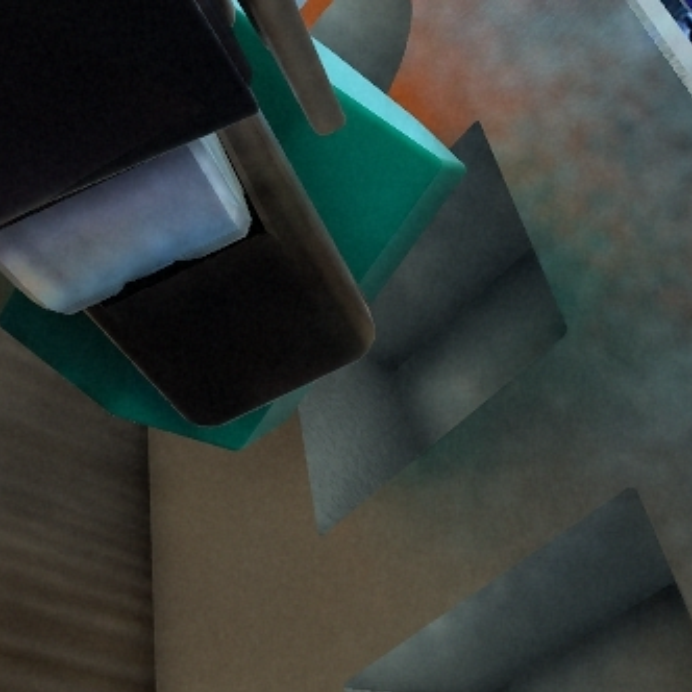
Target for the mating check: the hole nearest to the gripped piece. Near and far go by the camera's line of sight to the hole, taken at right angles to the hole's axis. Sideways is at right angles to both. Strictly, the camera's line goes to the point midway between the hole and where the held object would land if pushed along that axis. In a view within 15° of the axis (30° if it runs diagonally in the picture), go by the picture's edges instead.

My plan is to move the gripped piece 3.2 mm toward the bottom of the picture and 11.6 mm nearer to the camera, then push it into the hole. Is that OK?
Not yet. Turn the gripped piece 16° clockwise, as seen from its rear end. Then make that move, and guide it straight in.
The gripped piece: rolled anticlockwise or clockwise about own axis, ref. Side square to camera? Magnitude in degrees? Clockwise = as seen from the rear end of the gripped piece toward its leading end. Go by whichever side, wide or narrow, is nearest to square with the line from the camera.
16° clockwise
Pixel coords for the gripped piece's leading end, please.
(352, 273)
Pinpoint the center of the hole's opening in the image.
(399, 325)
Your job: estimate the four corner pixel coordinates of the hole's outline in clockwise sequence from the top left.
(478, 118), (569, 331), (319, 538), (283, 321)
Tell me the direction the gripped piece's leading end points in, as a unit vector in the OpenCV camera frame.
[0.67, 0.28, 0.69]
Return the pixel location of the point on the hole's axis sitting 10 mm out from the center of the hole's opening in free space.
(335, 294)
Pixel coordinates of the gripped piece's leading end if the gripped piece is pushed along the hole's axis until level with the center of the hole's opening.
(365, 280)
